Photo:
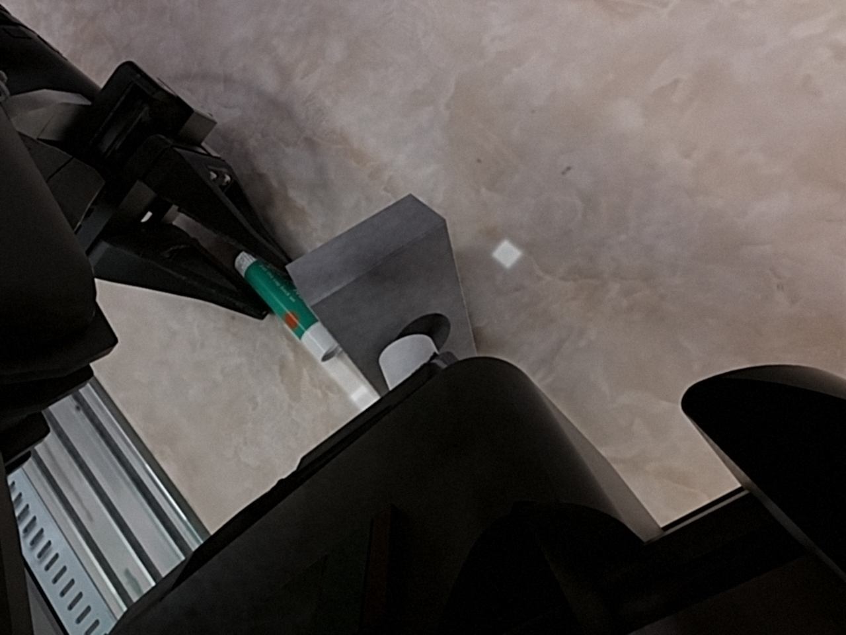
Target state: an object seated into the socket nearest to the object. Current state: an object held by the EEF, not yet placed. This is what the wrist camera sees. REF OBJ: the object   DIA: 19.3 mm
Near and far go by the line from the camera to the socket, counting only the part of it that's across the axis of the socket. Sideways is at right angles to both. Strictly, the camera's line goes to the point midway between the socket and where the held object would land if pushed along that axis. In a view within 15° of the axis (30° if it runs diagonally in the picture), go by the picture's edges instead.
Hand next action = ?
Swing the object's back end 11 degrees right and 4 degrees toward the camera, pivoting on its leading end. Move the object 6.9 mm right and 6.5 mm away from the camera. Then push it straight in.
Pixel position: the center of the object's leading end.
(406, 353)
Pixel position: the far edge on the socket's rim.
(432, 356)
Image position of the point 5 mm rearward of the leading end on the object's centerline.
(411, 365)
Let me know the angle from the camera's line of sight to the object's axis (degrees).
59 degrees
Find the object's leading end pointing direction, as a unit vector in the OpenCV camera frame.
[-0.38, -0.73, 0.57]
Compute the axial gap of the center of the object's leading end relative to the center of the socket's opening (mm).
4.6 mm
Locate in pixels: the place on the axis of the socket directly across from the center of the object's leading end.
(428, 349)
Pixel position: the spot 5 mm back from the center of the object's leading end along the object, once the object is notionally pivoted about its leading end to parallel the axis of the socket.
(413, 363)
